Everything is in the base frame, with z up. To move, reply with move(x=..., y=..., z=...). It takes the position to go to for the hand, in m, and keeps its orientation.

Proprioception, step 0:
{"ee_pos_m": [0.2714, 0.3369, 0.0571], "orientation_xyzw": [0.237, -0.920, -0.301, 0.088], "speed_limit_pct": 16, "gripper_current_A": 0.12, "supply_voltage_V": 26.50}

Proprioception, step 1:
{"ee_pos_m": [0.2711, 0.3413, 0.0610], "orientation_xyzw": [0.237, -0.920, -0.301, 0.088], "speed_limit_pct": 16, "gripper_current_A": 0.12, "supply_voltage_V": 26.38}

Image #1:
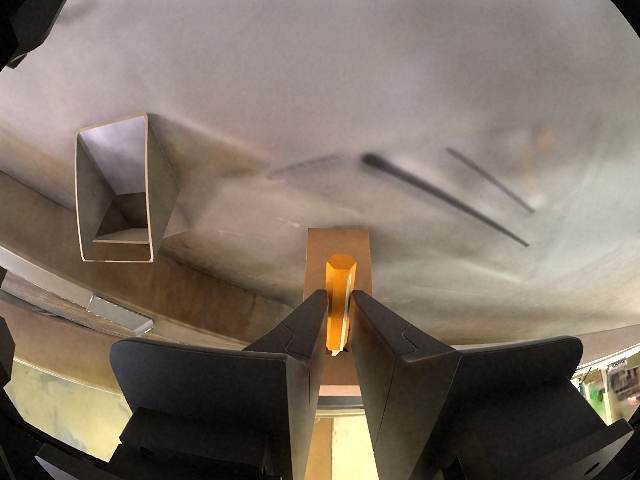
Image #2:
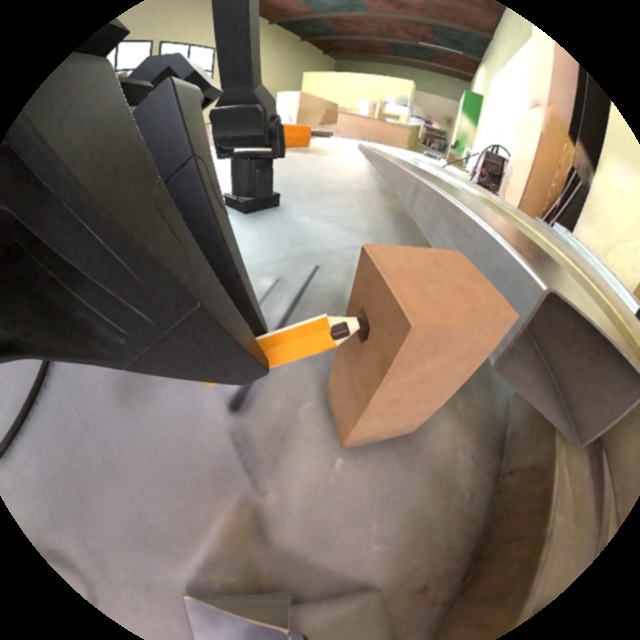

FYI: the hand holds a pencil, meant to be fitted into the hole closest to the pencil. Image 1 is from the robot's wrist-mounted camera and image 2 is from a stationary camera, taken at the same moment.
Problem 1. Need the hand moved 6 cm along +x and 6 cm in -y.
move(x=0.3311, y=0.2813, z=0.0610)
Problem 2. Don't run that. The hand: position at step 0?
[0.2714, 0.3369, 0.0571]
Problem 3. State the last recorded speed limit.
16%
